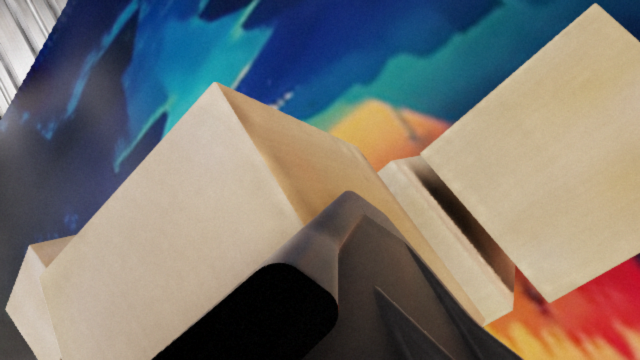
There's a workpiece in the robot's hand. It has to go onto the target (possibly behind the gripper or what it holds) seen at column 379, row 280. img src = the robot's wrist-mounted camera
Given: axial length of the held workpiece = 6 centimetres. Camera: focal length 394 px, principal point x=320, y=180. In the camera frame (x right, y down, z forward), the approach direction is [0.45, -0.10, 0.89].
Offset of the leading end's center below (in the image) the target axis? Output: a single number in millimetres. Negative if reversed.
-6.4
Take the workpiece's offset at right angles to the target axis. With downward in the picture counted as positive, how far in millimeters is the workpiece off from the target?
-6.4 mm
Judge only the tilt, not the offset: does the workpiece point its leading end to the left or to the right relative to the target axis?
Right
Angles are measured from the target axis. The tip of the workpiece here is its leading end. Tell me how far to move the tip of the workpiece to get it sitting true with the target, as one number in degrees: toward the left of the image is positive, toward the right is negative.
2°
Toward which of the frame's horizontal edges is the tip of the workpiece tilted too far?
Toward the bottom edge
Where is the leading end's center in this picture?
x=336, y=283
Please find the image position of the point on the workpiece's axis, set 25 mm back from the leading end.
x=289, y=296
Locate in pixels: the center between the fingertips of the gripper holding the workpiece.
x=253, y=293
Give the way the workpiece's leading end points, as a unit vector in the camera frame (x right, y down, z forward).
[0.47, 0.10, 0.87]
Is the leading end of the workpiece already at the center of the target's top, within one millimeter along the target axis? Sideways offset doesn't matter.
No
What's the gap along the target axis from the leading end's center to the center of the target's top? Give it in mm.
24.4 mm
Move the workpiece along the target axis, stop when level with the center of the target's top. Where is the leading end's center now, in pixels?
x=365, y=260
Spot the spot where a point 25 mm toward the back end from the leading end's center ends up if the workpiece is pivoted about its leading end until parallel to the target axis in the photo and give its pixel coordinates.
x=291, y=318
